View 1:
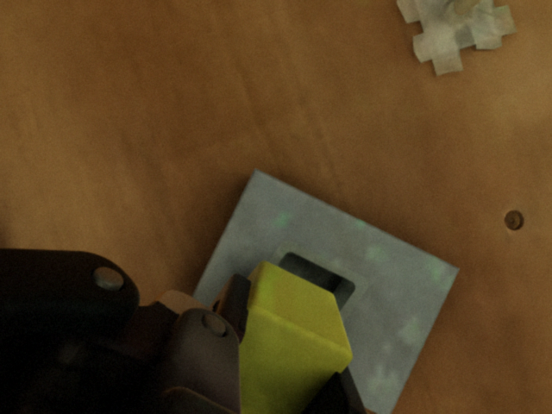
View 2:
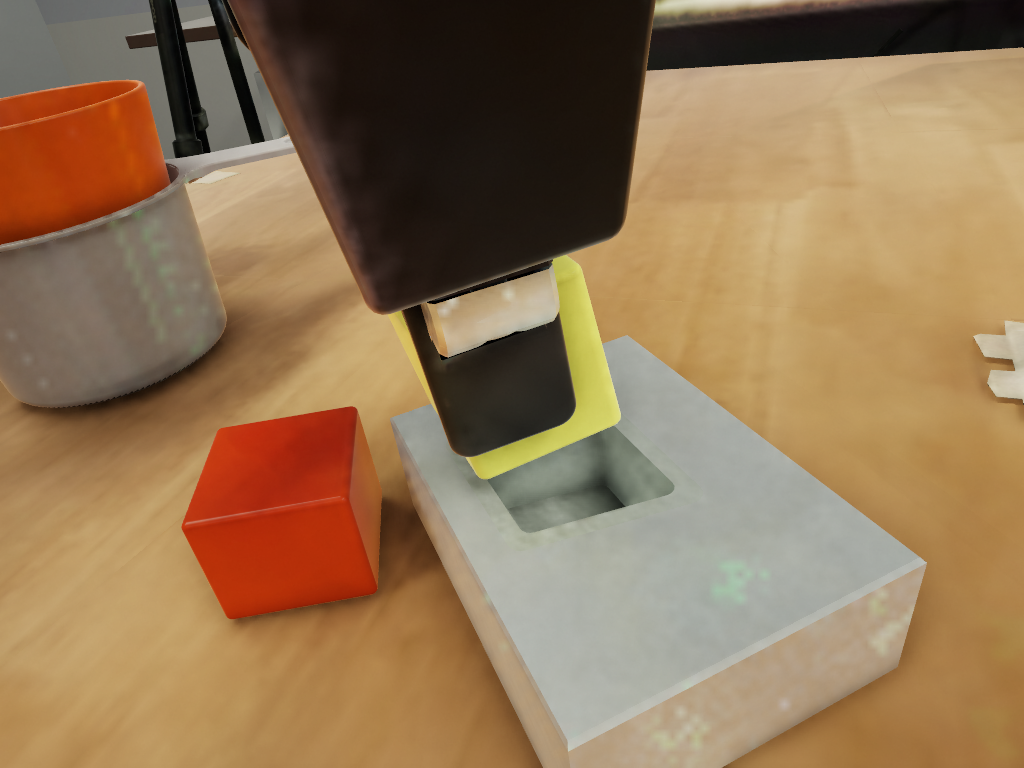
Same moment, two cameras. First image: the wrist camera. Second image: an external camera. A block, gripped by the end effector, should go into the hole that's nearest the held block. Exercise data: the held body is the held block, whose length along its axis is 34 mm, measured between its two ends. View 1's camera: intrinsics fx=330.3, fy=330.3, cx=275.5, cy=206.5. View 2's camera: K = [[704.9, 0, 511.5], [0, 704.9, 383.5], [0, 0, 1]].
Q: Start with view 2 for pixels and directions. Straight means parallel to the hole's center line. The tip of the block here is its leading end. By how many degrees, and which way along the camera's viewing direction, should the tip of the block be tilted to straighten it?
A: 6° toward the camera
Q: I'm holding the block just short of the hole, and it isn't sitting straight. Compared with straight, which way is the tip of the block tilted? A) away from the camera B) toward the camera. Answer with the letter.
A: A
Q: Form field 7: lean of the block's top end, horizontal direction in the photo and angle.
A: Left, 9°
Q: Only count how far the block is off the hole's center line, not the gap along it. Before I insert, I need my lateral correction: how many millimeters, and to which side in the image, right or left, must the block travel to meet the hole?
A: 7 mm, right
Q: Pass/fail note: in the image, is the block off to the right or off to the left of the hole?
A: Off to the left
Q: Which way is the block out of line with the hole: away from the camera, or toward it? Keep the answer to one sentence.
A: It is out of line away from the camera.
